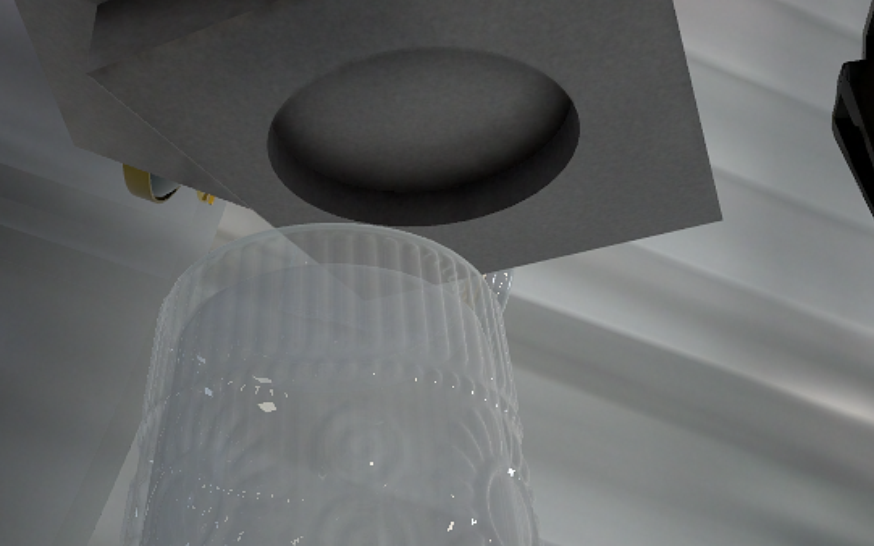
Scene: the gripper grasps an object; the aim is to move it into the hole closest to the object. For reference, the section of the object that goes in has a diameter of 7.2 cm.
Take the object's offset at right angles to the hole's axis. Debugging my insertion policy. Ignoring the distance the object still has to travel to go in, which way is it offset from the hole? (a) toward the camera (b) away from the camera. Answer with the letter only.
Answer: b

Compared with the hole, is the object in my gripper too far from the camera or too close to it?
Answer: It's too far from the camera.

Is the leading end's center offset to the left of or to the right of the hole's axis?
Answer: Left

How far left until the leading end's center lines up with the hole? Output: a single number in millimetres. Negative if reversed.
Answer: -21.8

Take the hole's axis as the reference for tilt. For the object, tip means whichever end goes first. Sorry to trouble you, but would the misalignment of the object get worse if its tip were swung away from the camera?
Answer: Yes

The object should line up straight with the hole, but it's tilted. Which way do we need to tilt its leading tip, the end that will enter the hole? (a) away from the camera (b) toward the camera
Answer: b

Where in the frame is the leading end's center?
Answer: (332, 306)

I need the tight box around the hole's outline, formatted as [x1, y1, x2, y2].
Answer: [267, 46, 579, 226]

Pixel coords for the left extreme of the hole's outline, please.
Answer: (268, 156)

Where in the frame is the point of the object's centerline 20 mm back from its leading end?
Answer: (332, 392)

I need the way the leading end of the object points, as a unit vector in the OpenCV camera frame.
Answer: [-0.04, -0.82, 0.58]

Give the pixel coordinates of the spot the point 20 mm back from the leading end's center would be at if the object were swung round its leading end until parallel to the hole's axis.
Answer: (332, 396)

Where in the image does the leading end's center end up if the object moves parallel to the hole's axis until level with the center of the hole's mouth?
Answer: (331, 160)

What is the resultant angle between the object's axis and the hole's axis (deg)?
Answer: 5.8 degrees
